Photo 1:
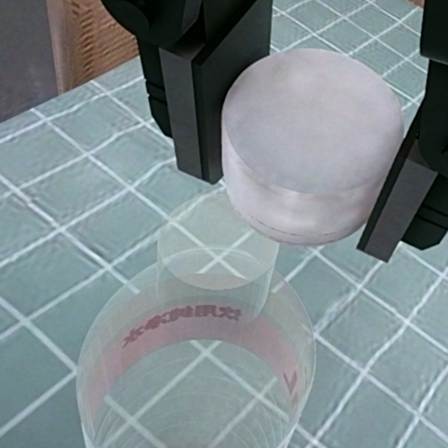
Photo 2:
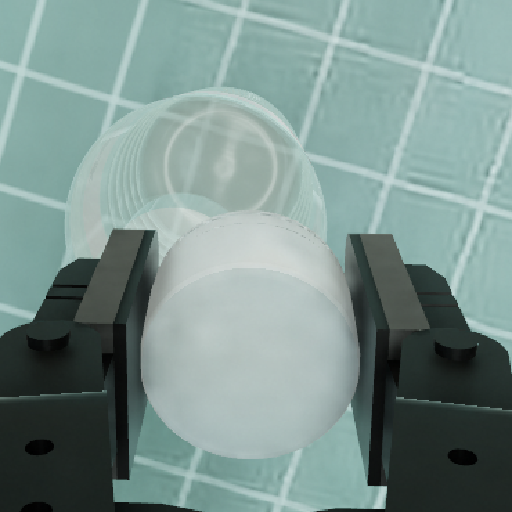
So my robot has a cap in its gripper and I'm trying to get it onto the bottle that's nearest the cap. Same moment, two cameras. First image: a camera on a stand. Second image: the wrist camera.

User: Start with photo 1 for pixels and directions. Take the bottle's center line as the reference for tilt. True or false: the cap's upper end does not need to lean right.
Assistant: false
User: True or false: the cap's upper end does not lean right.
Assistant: true
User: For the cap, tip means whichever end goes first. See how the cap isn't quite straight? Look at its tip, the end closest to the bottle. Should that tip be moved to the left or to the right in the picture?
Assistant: Left
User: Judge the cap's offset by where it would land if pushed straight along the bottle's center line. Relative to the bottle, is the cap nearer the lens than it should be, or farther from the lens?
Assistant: Nearer
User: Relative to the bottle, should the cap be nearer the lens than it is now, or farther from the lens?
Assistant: Farther
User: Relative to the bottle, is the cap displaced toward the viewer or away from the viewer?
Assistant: Toward the viewer
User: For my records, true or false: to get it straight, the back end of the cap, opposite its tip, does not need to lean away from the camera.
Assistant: False
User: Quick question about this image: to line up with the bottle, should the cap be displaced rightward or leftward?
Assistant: It should be displaced leftward.
